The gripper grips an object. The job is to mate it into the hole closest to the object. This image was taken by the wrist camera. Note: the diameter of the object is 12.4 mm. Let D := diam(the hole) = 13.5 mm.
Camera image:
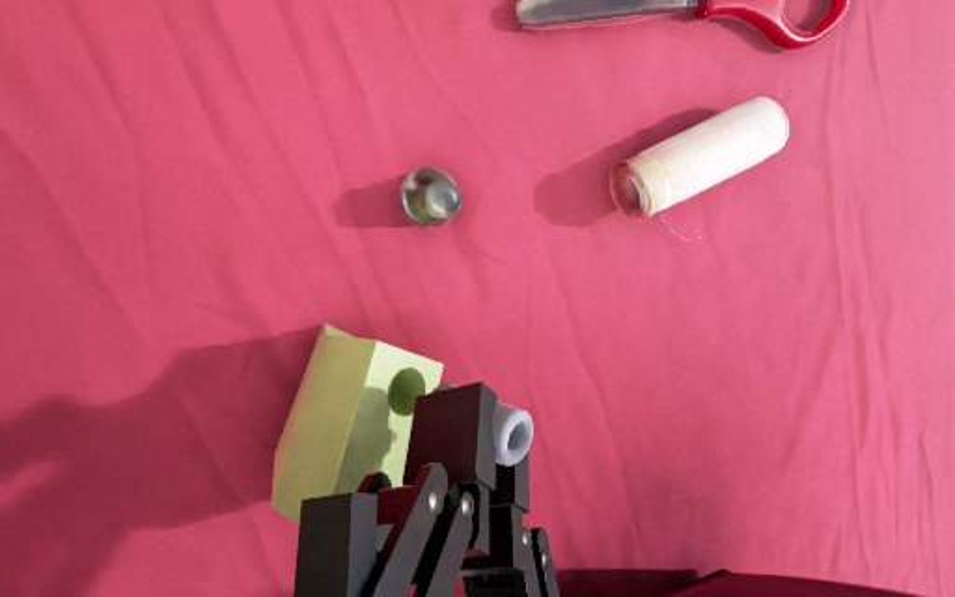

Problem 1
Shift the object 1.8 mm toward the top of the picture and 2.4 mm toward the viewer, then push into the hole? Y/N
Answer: No. That move goes the wrong way. Tilt the object's back end 7.4 degrees toward the top of the picture and 3.1 degrees toward the viewer, pivoting on its leading end. Move the object 1.8 mm toward the top of the picture and 2.4 mm away from the viewer. Then slide it straight in.
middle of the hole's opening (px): (407, 391)
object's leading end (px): (440, 406)
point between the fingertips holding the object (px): (473, 409)
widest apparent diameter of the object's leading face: 50 px
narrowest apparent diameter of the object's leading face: 33 px
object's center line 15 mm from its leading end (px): (484, 425)
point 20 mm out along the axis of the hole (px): (458, 402)
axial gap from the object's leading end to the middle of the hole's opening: 16.5 mm
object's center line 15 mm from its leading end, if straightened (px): (484, 416)
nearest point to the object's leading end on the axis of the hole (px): (448, 400)
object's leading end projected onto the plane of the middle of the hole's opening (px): (399, 397)
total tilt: 8.0 degrees
